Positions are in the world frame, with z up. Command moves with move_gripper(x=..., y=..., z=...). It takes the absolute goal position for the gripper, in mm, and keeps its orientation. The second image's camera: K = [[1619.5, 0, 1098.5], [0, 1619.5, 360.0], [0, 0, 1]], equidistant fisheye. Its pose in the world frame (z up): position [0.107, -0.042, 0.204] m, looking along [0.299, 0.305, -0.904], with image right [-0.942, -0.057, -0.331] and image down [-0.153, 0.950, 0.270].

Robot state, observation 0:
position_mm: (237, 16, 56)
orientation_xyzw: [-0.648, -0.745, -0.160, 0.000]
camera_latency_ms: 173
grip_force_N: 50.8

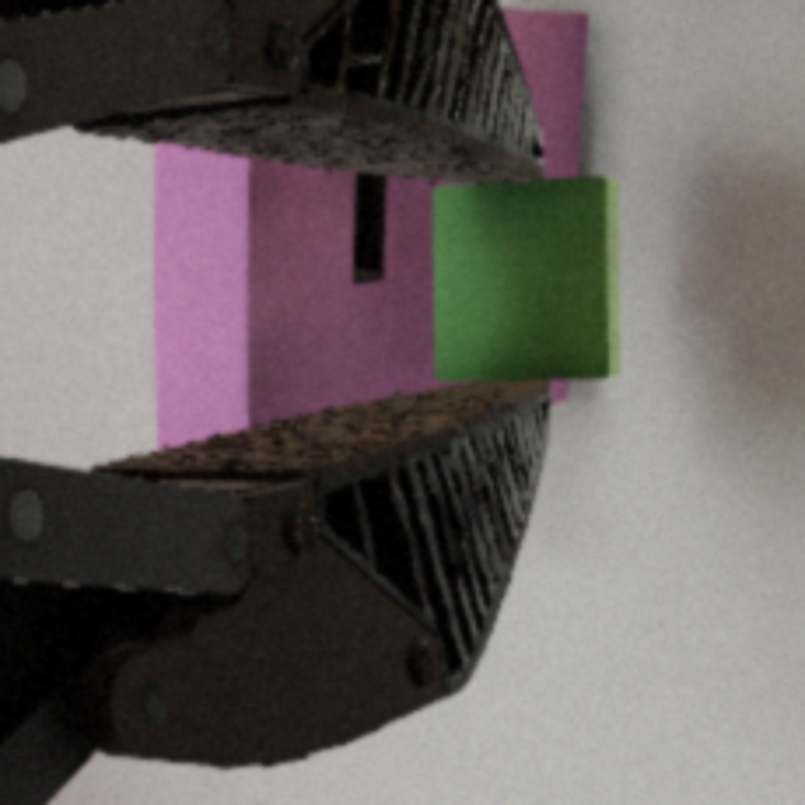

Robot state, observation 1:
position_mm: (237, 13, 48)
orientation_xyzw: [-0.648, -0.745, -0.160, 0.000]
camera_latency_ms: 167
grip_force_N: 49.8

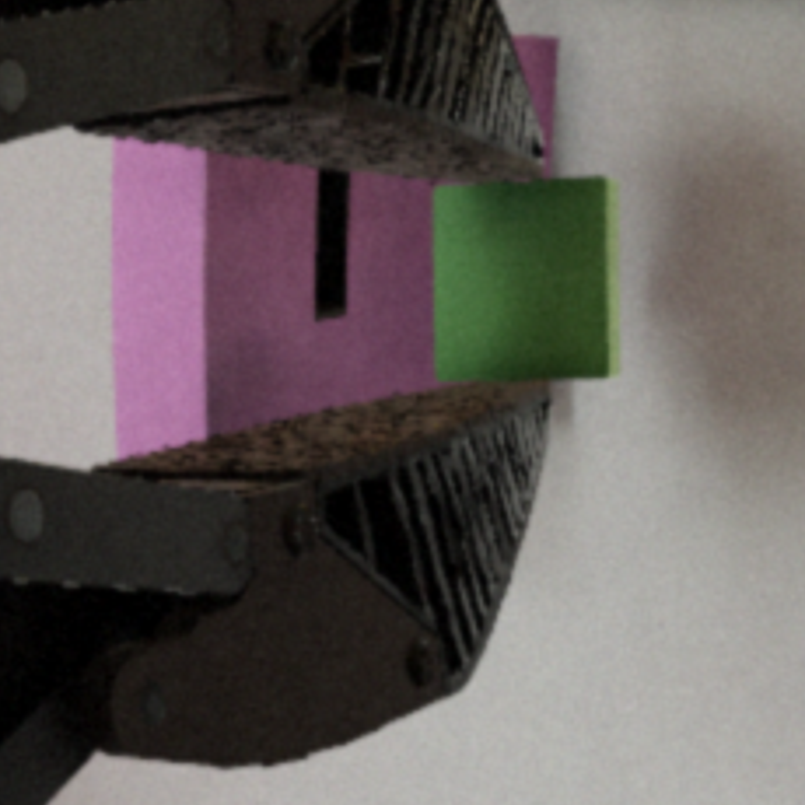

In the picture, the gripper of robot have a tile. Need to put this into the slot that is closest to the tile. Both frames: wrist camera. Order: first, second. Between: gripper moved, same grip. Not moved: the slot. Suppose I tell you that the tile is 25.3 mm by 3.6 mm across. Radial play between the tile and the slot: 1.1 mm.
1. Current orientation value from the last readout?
[-0.648, -0.745, -0.160, 0.000]

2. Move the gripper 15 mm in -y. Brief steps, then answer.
Now at (237, 13, 48)
Move by (0, -15, 0)
x: 237 + 0 = 237
y: 13 - 15 = -2
z: 48 + 0 = 48
=> move_gripper(x=237, y=-2, z=48)
